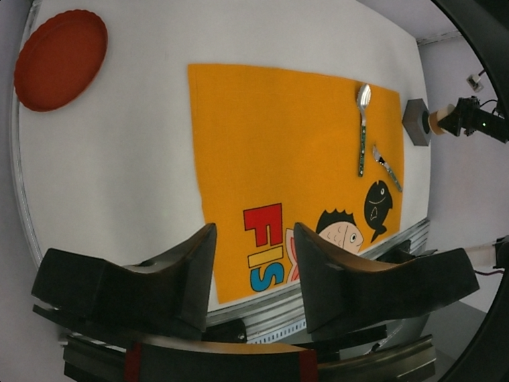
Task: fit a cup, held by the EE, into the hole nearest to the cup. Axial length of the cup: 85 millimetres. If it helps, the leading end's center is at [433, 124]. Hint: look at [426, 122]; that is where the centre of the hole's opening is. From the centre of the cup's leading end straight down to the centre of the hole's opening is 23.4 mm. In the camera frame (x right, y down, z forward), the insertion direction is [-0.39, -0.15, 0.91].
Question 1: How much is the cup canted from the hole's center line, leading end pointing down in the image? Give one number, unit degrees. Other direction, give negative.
13.8
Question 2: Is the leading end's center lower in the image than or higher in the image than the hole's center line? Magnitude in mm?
Hard to tell from this view: probably between 1.0 mm lower and 14.0 mm lower. A closer look or another angle would help.
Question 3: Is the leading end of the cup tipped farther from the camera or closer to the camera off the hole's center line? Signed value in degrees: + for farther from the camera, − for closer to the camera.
13.1
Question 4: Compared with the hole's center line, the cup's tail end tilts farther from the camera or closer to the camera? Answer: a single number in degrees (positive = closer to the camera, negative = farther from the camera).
13.1
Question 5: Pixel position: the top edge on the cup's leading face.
[431, 114]
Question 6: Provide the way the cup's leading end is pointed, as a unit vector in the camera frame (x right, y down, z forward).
[-0.13, 0.04, 0.99]
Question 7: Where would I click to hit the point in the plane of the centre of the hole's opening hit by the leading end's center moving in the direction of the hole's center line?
[427, 124]
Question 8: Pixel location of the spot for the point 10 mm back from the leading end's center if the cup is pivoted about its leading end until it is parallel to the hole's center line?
[436, 124]
